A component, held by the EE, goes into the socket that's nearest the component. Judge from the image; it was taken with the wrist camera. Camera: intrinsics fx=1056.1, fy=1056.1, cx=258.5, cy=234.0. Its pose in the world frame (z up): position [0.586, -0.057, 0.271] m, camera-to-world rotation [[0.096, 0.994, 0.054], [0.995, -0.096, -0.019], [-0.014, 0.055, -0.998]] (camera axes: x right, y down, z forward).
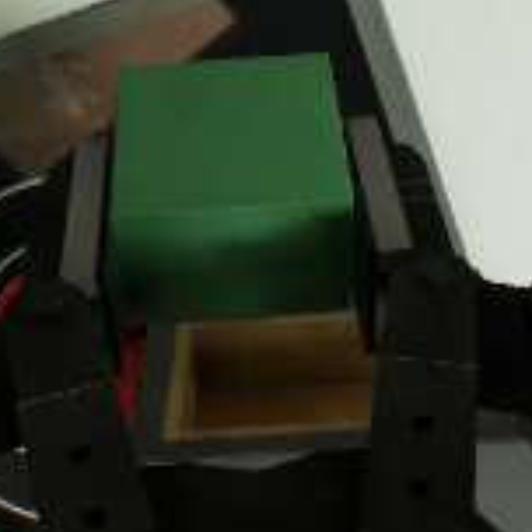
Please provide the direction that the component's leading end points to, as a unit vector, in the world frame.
[0.73, -0.04, -0.68]
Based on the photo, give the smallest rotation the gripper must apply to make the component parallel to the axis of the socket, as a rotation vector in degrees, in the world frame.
[-1, -25, 1]
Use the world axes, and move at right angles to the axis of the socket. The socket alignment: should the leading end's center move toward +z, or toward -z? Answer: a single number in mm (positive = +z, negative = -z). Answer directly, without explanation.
0.0
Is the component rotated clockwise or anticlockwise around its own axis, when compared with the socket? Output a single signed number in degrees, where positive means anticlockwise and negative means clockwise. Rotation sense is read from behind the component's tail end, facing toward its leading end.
1
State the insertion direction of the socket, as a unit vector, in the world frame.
[0.95, -0.04, -0.30]
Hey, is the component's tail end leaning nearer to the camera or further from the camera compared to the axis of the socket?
nearer
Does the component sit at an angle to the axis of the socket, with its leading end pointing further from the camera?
yes
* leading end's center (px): [235, 237]
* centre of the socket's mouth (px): [289, 368]
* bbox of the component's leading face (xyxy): [130, 161, 350, 324]
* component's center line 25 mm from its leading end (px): [227, 132]
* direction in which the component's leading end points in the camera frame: [0.04, 0.70, 0.72]
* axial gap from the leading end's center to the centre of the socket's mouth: 27.5 mm
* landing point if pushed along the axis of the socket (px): [245, 371]
